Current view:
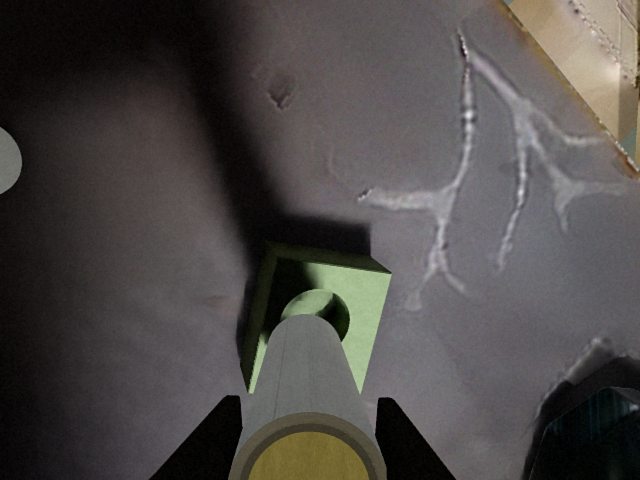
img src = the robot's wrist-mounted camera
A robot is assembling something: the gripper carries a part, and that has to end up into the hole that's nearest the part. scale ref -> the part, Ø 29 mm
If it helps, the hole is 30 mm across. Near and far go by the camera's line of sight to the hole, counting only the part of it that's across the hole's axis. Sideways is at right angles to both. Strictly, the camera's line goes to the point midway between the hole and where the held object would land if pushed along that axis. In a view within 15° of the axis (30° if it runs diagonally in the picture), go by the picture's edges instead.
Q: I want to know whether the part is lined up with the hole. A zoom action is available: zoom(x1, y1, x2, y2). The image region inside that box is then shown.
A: zoom(200, 200, 480, 480)
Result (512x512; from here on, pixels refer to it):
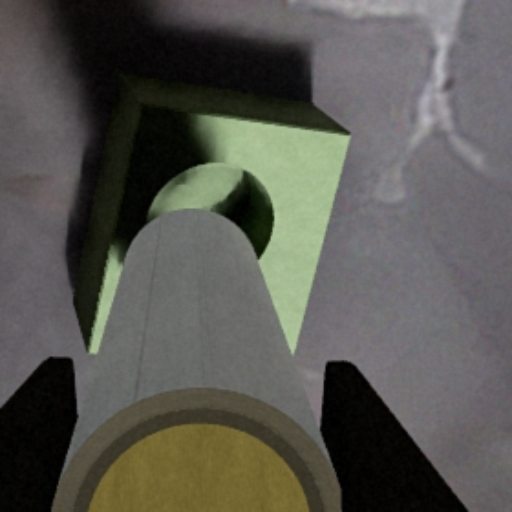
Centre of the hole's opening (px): [210, 226]
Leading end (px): [190, 276]
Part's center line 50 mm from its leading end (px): [193, 347]
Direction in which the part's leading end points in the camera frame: [-0.04, -0.02, 1.00]
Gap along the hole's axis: 10.9 mm
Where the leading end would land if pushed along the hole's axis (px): [178, 254]
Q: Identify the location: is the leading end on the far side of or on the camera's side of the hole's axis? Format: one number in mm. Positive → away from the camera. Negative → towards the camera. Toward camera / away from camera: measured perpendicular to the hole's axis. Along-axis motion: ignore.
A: 1.7
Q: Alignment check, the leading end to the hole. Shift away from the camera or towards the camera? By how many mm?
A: Towards, 1.7 mm
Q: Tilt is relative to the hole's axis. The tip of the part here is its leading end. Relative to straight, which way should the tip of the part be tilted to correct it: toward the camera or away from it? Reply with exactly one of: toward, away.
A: toward
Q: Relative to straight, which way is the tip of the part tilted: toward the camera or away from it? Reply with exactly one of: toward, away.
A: away
